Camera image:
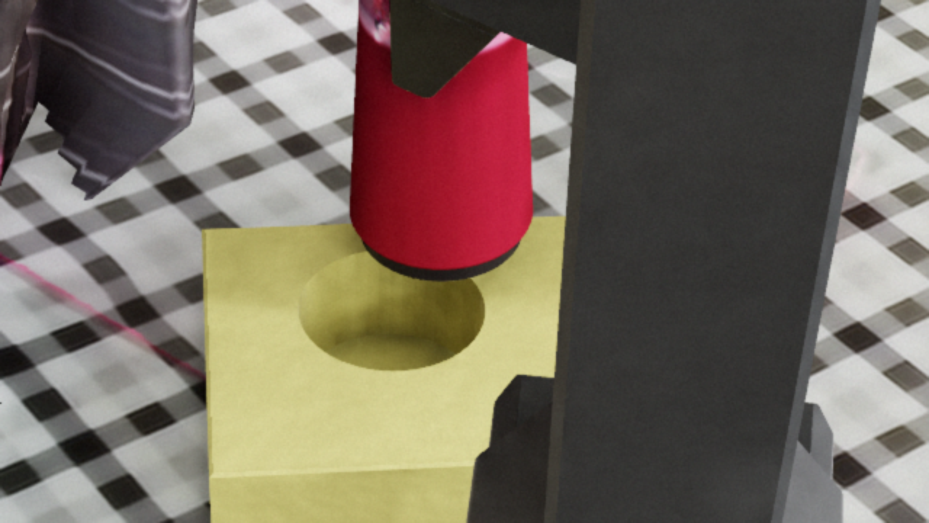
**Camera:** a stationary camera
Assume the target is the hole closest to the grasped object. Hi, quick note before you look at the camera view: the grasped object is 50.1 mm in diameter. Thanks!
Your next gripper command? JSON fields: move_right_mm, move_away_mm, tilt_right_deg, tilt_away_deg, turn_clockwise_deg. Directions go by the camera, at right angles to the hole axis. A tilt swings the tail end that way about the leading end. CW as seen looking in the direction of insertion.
{"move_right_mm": -13.0, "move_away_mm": -20.0, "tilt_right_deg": 1, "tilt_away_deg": 0, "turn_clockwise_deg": 0}
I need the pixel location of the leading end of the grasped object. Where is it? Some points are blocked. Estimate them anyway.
[441, 231]
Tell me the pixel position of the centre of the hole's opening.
[391, 308]
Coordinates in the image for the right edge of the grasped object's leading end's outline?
[522, 232]
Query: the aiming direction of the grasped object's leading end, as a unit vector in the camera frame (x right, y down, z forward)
[-0.01, 0.77, 0.64]
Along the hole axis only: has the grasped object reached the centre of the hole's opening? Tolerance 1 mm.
No
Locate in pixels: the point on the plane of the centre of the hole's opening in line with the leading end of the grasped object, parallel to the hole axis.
[440, 263]
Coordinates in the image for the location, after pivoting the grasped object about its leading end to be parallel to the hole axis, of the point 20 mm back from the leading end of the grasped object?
[443, 173]
